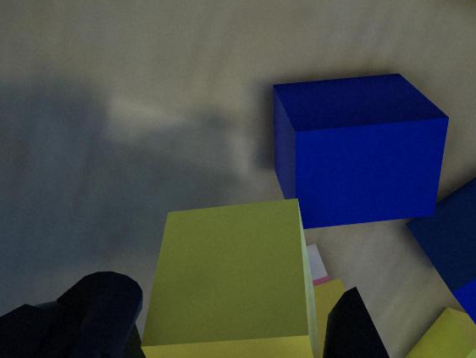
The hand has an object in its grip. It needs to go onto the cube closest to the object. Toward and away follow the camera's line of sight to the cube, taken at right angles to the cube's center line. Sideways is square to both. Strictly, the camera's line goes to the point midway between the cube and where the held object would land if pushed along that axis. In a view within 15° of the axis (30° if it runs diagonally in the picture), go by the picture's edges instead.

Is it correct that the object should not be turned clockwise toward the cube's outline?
No
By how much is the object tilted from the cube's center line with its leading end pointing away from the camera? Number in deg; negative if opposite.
-5.3
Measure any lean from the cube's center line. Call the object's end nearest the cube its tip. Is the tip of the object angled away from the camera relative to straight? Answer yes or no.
no
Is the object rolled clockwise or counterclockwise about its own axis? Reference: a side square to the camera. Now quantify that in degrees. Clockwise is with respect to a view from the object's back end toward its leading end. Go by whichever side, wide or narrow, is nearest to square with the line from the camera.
12.9 deg counterclockwise
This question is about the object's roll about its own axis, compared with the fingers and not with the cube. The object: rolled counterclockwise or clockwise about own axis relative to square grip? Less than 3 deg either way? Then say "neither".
Counterclockwise
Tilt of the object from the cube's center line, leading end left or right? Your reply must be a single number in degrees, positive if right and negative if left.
11.7
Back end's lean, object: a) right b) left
b
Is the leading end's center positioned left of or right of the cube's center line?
Left
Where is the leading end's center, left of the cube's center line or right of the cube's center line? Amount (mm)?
32.8 mm left
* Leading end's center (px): [244, 251]
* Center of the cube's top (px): [368, 176]
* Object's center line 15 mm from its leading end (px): [241, 308]
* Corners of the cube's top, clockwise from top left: [294, 131], [449, 116], [434, 215], [294, 230]
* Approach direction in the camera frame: [-0.09, -0.47, 0.88]
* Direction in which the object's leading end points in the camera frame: [0.06, -0.61, 0.79]
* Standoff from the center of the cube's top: 12.0 mm
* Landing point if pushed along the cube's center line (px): [238, 220]
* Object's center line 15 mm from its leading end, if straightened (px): [253, 299]
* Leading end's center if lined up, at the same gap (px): [386, 204]
